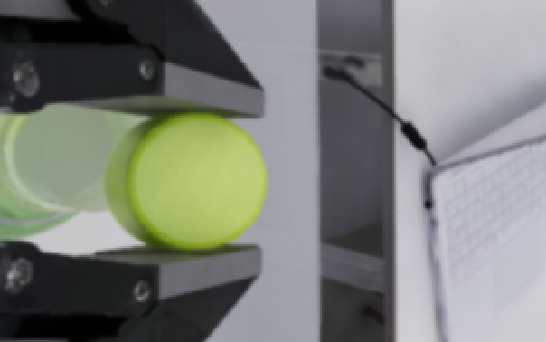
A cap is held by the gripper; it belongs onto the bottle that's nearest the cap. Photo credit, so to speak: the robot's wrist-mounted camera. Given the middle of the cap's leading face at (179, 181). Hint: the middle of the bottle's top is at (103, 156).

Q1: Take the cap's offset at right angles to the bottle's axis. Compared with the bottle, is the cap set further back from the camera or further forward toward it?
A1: Further back
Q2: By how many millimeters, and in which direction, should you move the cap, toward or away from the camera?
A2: 6.0 mm toward the camera
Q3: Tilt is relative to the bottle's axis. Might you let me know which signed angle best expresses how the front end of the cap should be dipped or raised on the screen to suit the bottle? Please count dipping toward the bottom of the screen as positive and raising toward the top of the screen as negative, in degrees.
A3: -6°
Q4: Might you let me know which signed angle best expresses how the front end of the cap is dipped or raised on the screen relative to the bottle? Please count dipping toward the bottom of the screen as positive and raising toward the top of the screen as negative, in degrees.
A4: +6°
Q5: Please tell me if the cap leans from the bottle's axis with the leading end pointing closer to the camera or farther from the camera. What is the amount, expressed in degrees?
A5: 16° farther
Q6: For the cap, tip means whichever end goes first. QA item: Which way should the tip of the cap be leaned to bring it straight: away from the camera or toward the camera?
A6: The tip should be leaned 16° toward the camera.
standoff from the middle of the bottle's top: 1.90 cm
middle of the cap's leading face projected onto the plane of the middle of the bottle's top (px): (126, 169)
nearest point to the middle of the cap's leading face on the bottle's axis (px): (157, 168)
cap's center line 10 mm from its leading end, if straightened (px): (209, 188)
